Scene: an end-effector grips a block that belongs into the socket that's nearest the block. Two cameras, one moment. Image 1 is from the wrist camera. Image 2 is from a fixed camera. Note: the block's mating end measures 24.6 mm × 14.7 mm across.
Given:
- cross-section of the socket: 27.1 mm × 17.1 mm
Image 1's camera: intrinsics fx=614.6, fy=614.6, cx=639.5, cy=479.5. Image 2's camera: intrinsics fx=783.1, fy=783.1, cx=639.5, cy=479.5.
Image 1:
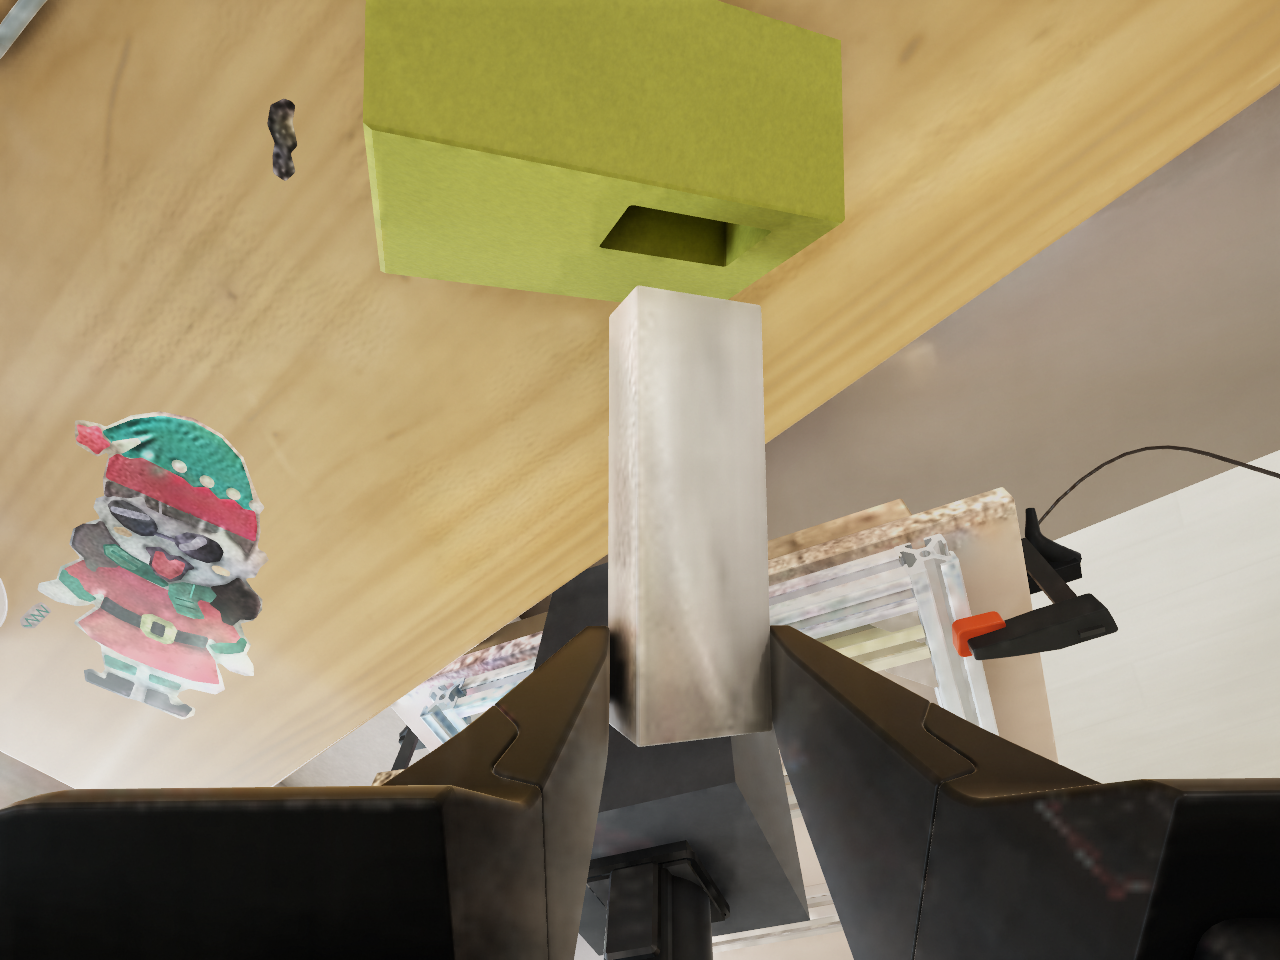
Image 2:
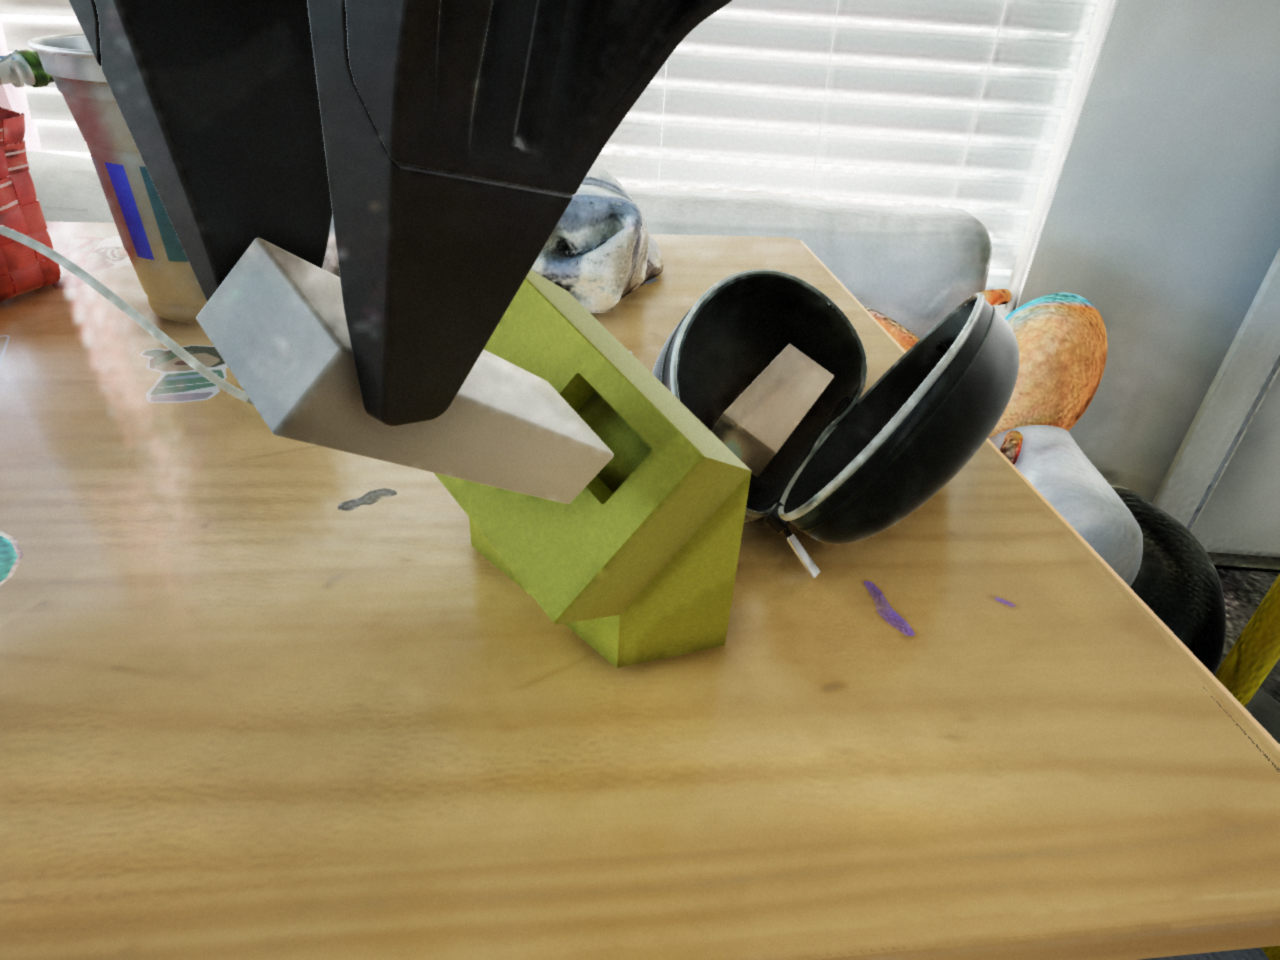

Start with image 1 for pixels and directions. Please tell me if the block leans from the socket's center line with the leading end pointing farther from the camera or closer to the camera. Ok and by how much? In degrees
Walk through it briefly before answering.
Leading end at [683, 309]
50 mm back along its center line: [686, 582]
If it were straight, that would be at [685, 581]
The difference has a component of 2.0 px closer to the camera
At about 0.62 px/mm, that's 2.0 / 0.62 = 3.2 mm
Its rear end leans asin(3.2 / 50) = 4° that way, so its leading end points farther from the camera
Final answer: 4° farther
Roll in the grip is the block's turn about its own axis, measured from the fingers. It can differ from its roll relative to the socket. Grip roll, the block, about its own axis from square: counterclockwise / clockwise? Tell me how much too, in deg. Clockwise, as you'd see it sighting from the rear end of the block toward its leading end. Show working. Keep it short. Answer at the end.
Across its leading end, its midline runs from [621, 300] to [741, 318]
Square in the fingers, that would run from [617, 309] to [749, 310]
So it's rolled about 20° clockwise
Final answer: 20° clockwise
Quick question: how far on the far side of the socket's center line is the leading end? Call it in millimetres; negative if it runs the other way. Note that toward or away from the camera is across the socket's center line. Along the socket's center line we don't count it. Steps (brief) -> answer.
Image 1: leading end at [683, 309], socket at [683, 239]
Image 2: leading end at [558, 441], socket at [590, 437]
Let g be the gap along the axis, d the offset away from image 1's camera, and s the offset to the right in image 1
s ≈ 0.0 mm
In image 1 it looks 12.2 mm out along the axis: 0.91 g + 0.41 d = 12.2
In image 2 it looks 2.6 mm across the axis (down is positive): 1.0 d + 0.06 s = 2.6
Solving: g = 12.2 mm, d = 2.6 mm
Final answer: +2.6
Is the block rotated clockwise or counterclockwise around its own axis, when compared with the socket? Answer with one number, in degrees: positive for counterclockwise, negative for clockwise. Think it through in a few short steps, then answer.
Across its leading end, its midline runs from [621, 300] to [741, 318]
Matched to the socket, that would run from [621, 300] to [742, 318]
So it's rolled about 0°
Final answer: 0
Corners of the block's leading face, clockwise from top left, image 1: [635, 283], [762, 304], [723, 331], [608, 314]
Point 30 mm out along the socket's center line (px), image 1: [684, 402]
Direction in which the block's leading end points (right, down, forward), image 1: [0.00, -0.99, 0.12]
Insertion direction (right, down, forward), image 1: [0.00, -1.00, 0.05]
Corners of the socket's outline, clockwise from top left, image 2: [577, 371], [652, 449], [603, 506], [532, 426]
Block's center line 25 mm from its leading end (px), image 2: [489, 416]
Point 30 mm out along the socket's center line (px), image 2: [513, 417]
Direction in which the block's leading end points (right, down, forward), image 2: [0.41, 0.14, 0.90]
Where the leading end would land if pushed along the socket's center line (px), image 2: [586, 448]
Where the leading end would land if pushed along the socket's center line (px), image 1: [683, 245]
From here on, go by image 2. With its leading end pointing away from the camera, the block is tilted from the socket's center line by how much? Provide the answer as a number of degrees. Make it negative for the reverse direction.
0
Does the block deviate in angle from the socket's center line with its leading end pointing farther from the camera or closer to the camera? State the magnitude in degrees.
0°
